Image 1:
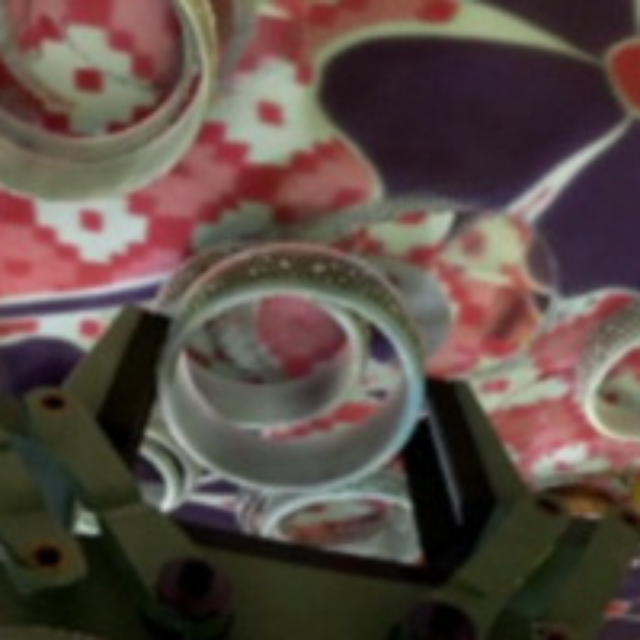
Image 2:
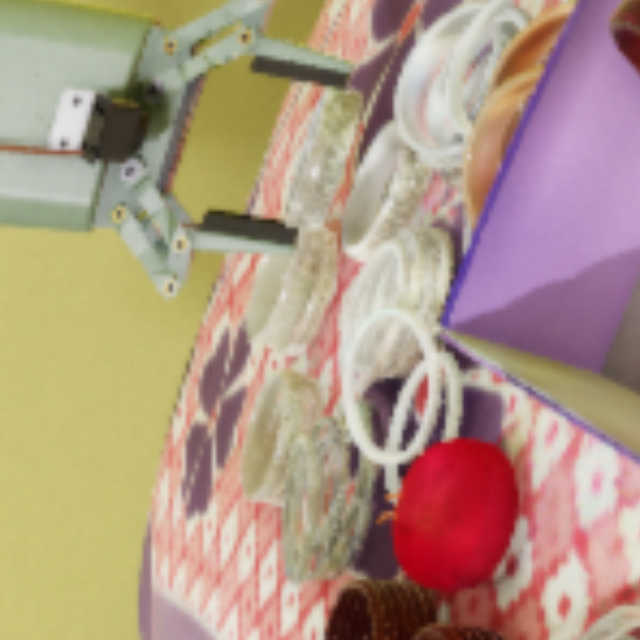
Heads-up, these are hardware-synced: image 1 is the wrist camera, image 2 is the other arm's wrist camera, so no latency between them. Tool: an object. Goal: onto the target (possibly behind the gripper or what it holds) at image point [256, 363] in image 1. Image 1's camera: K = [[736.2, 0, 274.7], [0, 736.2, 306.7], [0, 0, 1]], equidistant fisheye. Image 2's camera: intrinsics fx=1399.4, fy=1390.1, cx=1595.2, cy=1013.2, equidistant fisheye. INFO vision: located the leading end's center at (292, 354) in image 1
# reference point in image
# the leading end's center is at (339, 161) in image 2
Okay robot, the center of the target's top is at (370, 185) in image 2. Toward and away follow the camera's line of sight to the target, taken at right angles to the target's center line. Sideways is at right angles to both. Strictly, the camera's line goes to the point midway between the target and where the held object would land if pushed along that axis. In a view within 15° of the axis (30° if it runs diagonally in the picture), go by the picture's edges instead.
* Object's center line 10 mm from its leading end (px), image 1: (290, 377)
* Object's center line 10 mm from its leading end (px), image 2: (320, 158)
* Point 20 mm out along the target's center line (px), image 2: (334, 176)
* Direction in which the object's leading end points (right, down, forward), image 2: [0.48, -0.09, 0.87]
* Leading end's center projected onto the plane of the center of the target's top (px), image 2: (364, 167)
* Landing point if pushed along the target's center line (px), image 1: (292, 317)

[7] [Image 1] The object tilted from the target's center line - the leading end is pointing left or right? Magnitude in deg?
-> 2 deg right

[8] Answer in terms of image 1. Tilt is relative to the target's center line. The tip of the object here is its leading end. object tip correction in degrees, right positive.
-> -2

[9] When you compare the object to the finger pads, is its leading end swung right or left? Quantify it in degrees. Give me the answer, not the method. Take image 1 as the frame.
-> 0 deg

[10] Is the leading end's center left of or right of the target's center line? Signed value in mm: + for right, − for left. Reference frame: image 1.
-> 9.6

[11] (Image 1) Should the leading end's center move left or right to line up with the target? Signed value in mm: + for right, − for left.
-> -9.6

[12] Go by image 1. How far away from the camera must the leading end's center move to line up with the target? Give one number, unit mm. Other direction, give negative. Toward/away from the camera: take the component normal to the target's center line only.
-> 19.0

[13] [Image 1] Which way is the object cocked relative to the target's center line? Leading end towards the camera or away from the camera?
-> Away

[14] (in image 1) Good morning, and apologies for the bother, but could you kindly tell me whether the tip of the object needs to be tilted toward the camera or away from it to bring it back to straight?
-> Toward

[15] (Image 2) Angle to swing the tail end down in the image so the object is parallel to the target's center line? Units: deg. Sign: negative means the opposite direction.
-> -3

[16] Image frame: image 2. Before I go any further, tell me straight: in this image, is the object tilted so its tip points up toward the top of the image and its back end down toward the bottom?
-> Yes
